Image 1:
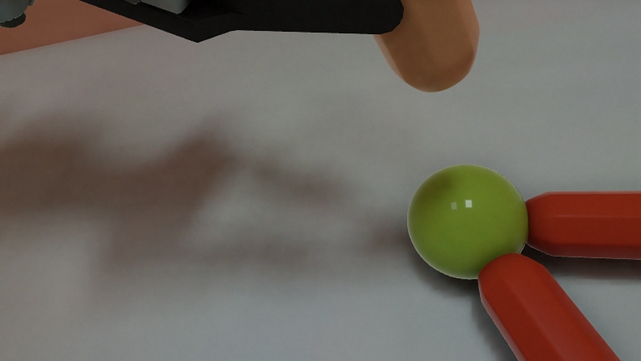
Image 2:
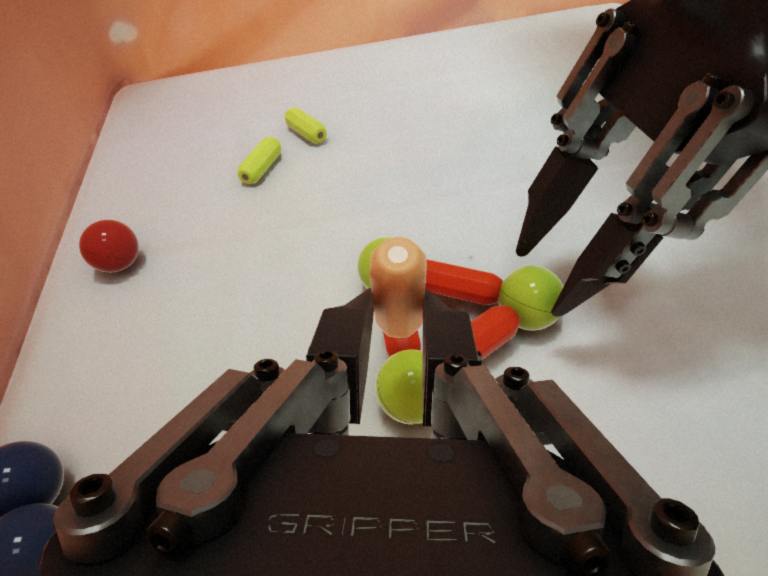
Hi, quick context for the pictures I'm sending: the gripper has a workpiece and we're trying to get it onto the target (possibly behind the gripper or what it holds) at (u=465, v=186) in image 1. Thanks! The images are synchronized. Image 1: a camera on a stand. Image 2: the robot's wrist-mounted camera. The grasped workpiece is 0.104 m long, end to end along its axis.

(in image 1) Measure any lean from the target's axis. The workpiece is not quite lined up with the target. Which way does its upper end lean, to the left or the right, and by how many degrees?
To the left, 17°
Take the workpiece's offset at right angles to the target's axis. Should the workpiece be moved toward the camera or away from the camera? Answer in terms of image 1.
toward the camera
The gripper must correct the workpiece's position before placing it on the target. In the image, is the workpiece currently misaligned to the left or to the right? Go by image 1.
To the right
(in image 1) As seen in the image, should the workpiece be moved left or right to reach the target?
Left
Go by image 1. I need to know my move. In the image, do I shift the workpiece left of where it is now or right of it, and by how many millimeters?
Left of it, 2.5 mm
